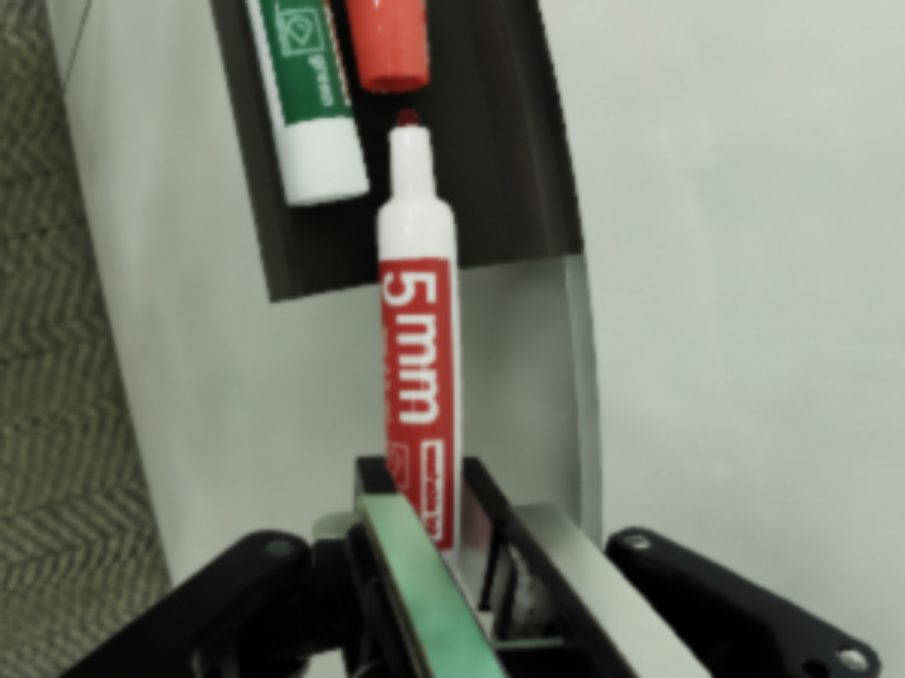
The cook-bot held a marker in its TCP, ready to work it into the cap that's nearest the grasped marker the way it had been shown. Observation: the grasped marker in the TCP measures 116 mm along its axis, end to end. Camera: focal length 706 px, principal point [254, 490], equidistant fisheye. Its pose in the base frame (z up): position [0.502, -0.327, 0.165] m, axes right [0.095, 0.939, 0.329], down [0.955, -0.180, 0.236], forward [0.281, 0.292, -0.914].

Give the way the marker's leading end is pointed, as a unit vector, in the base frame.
[-1.00, 0.04, -0.02]

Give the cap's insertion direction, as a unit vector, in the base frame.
[-1.00, 0.01, 0.01]

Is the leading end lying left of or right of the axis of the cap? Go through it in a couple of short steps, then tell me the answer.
Leading end at [407, 109], cap at [394, 84]
Gap along the axis ≈ 6.8 mm
Pushed straight in, it lands at [404, 81]
Its miss has a component of 9.5 px right
Scale that way ≈ 4.41 px/mm
Offset = 9.5 / 4.41 = 2.2 mm
Answer: Right

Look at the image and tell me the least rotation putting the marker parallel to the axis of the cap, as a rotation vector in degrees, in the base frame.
[0, 2, 2]

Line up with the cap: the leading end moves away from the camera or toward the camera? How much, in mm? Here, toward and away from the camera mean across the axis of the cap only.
Can't tell exactly from this view: somewhere between 3.0 mm toward and 8.0 mm away. I'd look again from closer, or from another side.

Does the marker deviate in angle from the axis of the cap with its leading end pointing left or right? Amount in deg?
0°

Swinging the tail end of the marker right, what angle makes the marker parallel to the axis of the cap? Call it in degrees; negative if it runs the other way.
0

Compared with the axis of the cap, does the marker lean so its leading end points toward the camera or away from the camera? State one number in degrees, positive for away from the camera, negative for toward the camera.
2
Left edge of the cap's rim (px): [365, 86]
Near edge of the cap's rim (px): [393, 76]
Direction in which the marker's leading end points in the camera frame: [-0.06, -0.97, -0.25]
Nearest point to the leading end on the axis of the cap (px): [397, 111]
